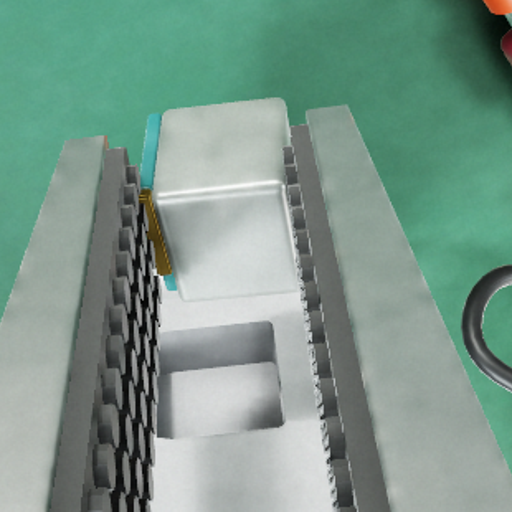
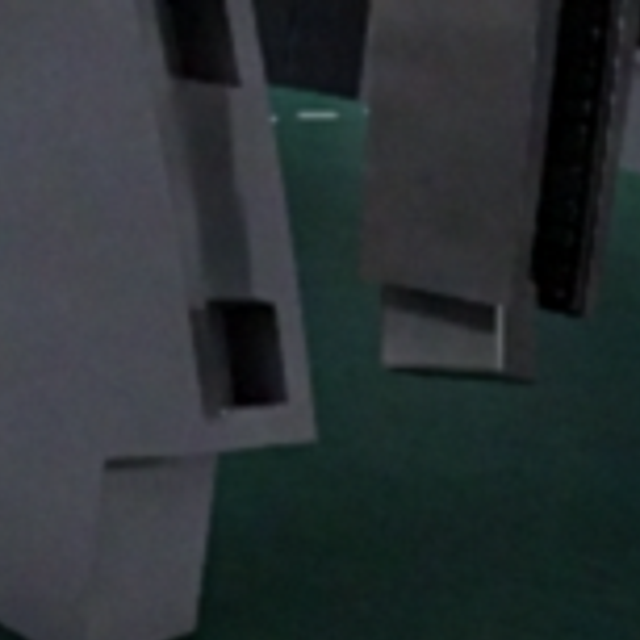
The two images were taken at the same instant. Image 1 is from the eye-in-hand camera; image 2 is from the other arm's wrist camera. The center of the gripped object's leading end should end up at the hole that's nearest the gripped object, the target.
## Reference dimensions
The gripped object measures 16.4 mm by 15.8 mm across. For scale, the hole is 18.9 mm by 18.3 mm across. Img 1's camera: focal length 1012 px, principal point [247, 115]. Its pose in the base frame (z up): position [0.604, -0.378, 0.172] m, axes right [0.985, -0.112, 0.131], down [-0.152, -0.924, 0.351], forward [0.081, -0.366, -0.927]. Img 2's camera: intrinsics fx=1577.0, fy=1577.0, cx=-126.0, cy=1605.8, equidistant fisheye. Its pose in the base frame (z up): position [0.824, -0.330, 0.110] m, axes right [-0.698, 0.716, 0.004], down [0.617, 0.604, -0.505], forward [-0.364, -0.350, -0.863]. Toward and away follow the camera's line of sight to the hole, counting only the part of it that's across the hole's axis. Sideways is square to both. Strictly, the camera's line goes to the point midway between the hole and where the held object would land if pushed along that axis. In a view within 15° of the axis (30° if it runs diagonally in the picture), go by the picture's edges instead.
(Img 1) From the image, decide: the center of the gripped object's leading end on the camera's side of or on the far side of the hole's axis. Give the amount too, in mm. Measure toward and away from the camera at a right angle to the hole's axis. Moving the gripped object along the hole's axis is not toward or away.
3.9 mm to the camera's side

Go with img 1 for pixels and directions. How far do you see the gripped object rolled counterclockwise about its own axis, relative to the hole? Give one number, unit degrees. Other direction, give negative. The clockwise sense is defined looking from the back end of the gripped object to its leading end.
-5

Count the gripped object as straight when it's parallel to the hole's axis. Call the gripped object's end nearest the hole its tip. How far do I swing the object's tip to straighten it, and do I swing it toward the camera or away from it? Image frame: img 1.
3°, away from the camera

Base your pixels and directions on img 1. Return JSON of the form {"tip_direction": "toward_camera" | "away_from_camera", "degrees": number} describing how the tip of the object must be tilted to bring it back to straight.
{"tip_direction": "away_from_camera", "degrees": 3}

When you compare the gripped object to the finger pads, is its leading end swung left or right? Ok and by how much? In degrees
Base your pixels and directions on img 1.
2 deg right

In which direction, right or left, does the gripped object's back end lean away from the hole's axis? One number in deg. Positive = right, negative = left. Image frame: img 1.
-5

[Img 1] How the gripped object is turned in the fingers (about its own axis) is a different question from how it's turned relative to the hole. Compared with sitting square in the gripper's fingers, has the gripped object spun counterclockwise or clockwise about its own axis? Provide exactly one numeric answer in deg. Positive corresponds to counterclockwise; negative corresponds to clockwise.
-5
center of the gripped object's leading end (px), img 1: [236, 252]
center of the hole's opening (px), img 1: [213, 377]
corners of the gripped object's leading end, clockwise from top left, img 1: [175, 214], [301, 201], [306, 295], [165, 308]
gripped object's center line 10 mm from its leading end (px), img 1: [223, 191]
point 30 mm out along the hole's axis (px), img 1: [192, 234]
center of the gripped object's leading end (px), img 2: [403, 322]
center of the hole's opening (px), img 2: [248, 353]
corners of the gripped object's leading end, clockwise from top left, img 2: [377, 262], [425, 277], [427, 378], [379, 369]
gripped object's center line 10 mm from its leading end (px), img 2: [470, 324]
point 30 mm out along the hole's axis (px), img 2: [424, 347]
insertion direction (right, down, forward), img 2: [-0.68, -0.41, 0.61]
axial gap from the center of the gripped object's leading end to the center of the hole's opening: 30.0 mm
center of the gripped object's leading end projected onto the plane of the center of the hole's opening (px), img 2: [226, 331]
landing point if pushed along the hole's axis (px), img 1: [251, 396]

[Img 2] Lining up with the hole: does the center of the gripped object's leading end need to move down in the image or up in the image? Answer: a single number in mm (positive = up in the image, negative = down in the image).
-3.9

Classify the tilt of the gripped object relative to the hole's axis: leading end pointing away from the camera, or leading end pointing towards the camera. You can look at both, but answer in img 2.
towards
